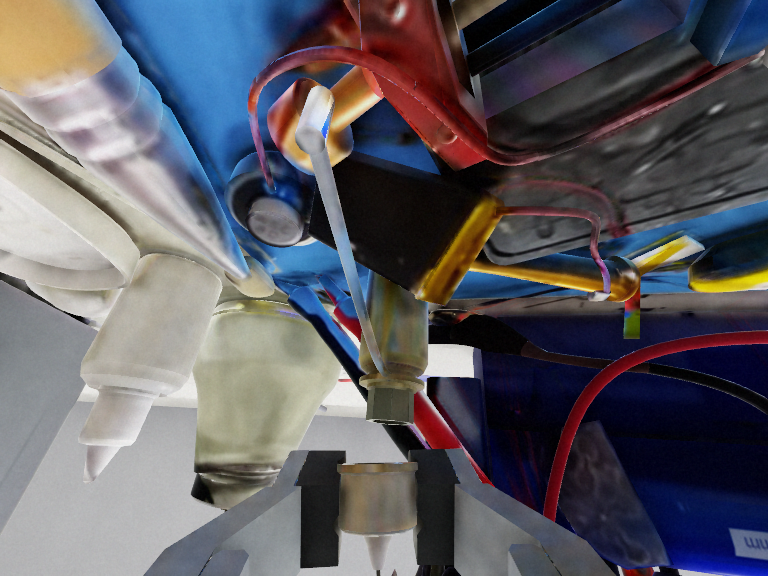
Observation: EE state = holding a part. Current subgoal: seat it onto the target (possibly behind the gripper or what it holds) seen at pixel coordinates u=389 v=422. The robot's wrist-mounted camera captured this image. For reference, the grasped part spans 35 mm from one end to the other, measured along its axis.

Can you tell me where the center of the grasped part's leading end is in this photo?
(377, 463)
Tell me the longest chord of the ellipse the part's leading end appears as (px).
80 px
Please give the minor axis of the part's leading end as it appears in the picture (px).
2 px
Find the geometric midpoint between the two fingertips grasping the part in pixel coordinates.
(377, 472)
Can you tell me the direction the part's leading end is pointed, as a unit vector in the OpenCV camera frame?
[-0.02, -0.87, 0.50]
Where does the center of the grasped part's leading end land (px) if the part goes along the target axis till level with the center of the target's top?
(380, 418)
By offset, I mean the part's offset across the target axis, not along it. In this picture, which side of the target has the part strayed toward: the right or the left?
It has strayed toward the left.
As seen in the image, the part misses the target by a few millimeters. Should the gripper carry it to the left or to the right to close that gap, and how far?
To the right, 2 mm
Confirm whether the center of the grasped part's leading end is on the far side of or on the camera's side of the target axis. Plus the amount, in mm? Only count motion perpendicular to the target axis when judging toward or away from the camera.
Unclear from this view: somewhere between 20 mm to the camera's side and 7 mm to the camera's side. A closer look or another angle would help.
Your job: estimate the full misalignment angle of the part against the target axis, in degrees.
5°
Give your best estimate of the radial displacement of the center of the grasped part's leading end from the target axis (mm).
9 mm
